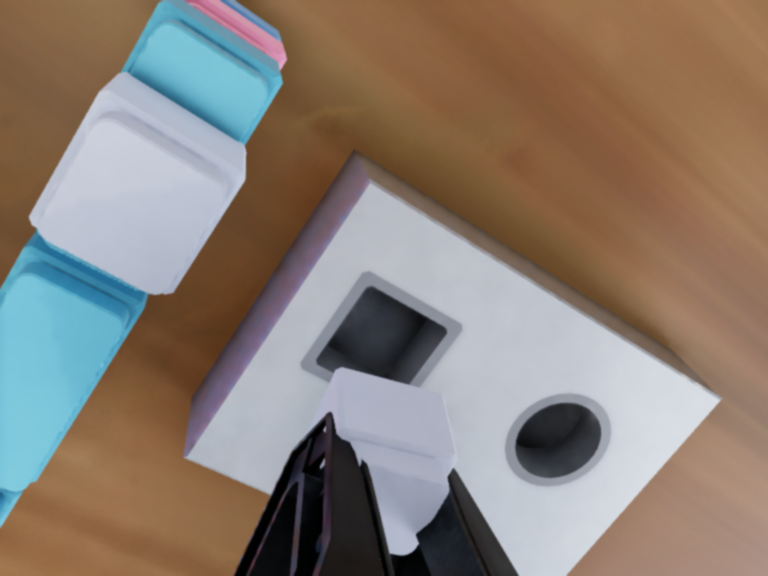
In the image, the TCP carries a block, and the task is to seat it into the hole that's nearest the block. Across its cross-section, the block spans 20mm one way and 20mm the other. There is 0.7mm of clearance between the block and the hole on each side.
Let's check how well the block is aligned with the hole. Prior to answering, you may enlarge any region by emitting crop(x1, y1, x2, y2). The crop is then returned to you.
crop(110, 110, 550, 550)
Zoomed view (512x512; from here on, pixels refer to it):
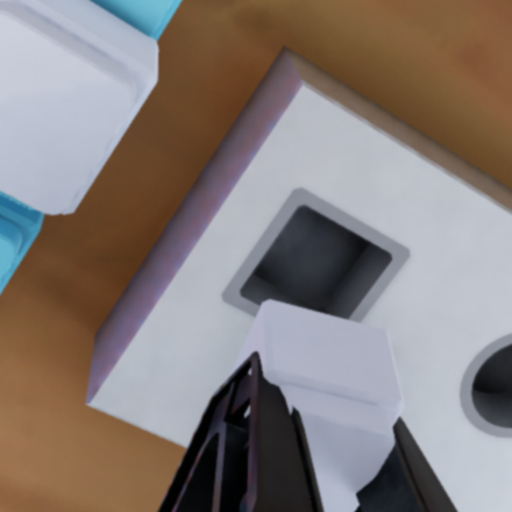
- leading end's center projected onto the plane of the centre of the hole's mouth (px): (279, 266)
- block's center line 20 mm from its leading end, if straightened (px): (324, 447)
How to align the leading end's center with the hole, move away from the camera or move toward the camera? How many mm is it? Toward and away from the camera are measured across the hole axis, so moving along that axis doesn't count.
away, 3.9 mm
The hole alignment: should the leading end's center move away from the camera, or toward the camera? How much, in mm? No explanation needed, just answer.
away, 3.9 mm
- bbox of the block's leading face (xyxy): [219, 296, 390, 423]
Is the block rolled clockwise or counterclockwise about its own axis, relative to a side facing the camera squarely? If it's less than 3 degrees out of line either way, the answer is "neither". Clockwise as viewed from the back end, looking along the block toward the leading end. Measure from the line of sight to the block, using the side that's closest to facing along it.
clockwise
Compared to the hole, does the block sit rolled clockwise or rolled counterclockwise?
counterclockwise
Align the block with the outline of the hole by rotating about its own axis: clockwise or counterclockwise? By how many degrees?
clockwise, 13 degrees
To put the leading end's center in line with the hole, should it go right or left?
right
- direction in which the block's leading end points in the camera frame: [-0.08, -0.52, 0.85]
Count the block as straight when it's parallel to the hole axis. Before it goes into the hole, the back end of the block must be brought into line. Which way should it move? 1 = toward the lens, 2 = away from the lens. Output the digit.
1
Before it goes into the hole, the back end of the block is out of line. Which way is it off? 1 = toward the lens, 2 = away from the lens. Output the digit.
2
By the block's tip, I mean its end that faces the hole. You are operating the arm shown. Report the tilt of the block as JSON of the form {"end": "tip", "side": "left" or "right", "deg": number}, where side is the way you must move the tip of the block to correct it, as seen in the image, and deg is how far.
{"end": "tip", "side": "left", "deg": 6}
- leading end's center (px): (304, 363)
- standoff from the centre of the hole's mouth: 32.2 mm
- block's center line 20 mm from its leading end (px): (314, 464)
